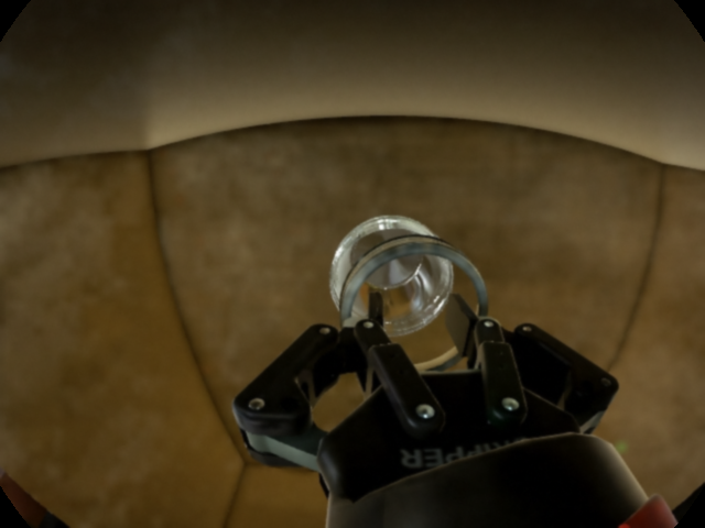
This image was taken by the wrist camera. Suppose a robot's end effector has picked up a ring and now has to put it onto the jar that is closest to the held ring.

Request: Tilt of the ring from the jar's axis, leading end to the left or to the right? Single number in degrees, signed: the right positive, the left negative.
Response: -2
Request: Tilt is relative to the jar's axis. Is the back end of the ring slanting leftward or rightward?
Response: It slants rightward.
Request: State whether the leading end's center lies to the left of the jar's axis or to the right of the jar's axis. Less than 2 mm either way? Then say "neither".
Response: right
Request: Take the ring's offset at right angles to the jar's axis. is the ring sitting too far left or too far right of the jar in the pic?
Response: too far right
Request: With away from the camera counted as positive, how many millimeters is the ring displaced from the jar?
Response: 7.2 mm
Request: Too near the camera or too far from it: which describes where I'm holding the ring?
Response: Too far from it.
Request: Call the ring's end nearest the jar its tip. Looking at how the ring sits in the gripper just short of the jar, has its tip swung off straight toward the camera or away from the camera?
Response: Its tip has swung 5° away from the camera.
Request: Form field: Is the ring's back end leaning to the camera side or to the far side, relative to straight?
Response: The back end leans 5° to the camera side.
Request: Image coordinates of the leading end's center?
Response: [412, 306]
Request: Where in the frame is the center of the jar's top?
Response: [393, 285]
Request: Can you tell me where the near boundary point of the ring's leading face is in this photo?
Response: [394, 237]
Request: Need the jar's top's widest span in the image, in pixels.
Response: 123 px
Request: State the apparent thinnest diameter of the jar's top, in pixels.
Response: 111 px
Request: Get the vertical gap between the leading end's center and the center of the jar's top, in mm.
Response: 21.4 mm
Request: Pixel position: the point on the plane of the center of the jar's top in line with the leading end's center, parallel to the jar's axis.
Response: [407, 291]
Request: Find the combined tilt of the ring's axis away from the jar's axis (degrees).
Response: 6°
